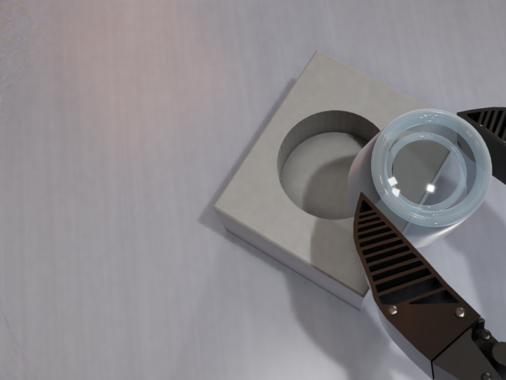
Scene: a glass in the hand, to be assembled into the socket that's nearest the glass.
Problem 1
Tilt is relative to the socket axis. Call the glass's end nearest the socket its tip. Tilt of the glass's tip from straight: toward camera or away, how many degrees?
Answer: Away, 5°
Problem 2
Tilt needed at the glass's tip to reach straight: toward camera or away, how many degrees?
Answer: Toward, 5°
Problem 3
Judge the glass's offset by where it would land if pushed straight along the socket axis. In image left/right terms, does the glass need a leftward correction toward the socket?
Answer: Yes
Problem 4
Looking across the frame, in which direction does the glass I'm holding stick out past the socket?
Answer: To the right.
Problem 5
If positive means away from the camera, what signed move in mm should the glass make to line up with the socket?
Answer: +10.0 mm
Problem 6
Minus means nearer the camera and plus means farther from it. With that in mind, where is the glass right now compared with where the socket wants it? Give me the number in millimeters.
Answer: -10.0 mm
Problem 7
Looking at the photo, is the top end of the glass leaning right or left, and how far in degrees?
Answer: Right, 7°
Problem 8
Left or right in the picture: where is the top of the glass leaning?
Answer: Right
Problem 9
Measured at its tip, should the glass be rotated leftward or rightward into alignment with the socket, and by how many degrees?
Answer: Rightward, 7°
